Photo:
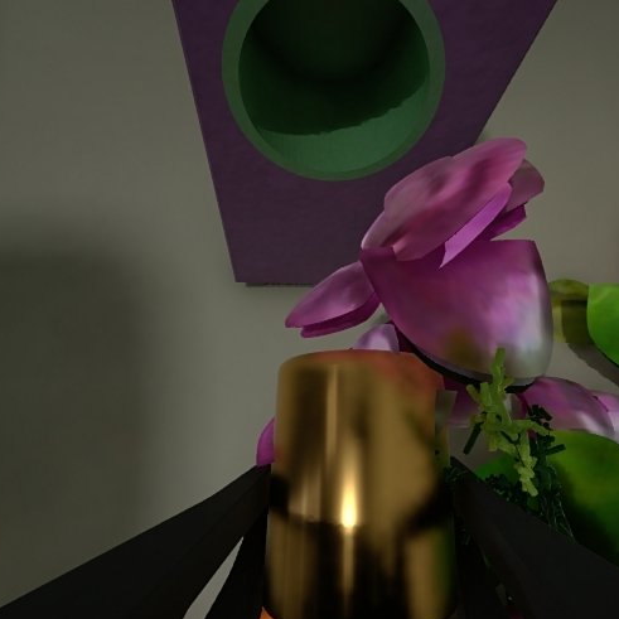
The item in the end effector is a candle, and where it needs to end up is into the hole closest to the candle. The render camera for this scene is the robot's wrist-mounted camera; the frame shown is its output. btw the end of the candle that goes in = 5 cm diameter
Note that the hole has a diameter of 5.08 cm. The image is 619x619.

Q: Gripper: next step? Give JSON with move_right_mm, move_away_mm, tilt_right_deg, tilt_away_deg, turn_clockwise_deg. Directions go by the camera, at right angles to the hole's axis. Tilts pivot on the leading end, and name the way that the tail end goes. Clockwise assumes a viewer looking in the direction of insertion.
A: {"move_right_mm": 0.1, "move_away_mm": -19.4, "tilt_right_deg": 6, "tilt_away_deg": -5, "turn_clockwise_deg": 0}
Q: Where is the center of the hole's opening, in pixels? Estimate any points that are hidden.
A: (336, 97)
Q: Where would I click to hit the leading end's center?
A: (361, 365)
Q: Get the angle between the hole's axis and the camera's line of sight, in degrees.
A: 39.7°
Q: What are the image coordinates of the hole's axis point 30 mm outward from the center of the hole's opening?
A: (345, 193)
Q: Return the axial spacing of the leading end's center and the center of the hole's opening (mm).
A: 71 mm
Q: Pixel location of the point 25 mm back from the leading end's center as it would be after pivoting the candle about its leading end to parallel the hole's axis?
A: (369, 452)
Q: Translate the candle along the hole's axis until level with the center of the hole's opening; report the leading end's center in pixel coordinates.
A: (341, 156)
